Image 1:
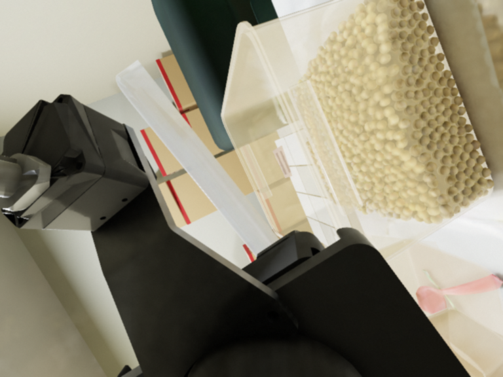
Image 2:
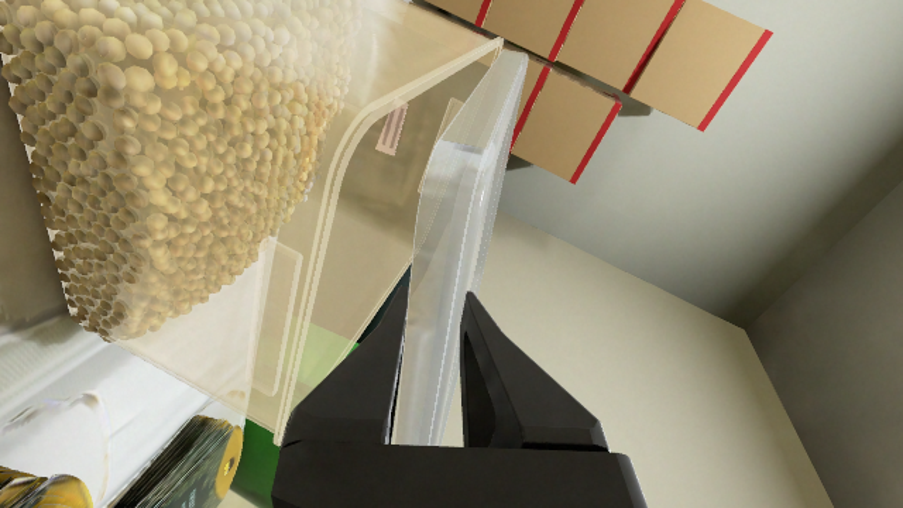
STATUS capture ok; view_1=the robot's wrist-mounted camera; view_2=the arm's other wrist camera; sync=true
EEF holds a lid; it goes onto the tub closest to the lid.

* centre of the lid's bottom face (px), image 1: [235, 183]
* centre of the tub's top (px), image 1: [265, 171]
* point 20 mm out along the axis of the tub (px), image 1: [250, 178]
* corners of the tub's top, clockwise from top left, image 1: [240, 5], [370, 298], [274, 233], [220, 117]
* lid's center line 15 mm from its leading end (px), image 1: [225, 191]
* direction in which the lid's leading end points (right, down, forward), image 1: [0.78, -0.62, 0.04]
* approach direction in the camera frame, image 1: [0.89, -0.43, 0.16]
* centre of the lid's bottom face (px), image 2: [455, 248]
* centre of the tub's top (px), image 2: [406, 219]
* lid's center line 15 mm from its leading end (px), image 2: [477, 253]
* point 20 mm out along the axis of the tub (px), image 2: [432, 232]
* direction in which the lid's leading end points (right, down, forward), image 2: [-0.97, -0.22, 0.10]
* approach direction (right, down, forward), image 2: [-0.89, -0.45, 0.04]
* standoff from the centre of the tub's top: 38.9 mm
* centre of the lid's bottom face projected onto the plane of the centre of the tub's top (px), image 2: [404, 222]
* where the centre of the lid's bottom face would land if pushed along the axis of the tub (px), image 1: [264, 170]

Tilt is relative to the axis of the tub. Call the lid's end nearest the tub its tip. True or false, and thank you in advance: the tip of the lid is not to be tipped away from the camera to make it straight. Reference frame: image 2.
True

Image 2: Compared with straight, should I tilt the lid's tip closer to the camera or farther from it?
Closer to the camera.

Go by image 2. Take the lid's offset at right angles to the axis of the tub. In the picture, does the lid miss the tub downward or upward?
It misses downward in the picture.

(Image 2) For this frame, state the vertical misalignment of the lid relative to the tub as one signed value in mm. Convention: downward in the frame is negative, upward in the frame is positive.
-2.8 mm

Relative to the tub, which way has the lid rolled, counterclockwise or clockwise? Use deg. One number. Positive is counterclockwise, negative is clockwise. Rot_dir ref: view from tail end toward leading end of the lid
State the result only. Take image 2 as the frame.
-1

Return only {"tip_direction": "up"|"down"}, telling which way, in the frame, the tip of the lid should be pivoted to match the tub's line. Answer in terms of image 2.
{"tip_direction": "up"}

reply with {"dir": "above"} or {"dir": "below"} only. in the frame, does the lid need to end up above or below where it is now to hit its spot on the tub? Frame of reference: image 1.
{"dir": "below"}

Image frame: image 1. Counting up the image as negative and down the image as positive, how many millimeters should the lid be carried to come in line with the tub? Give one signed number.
+2.2 mm
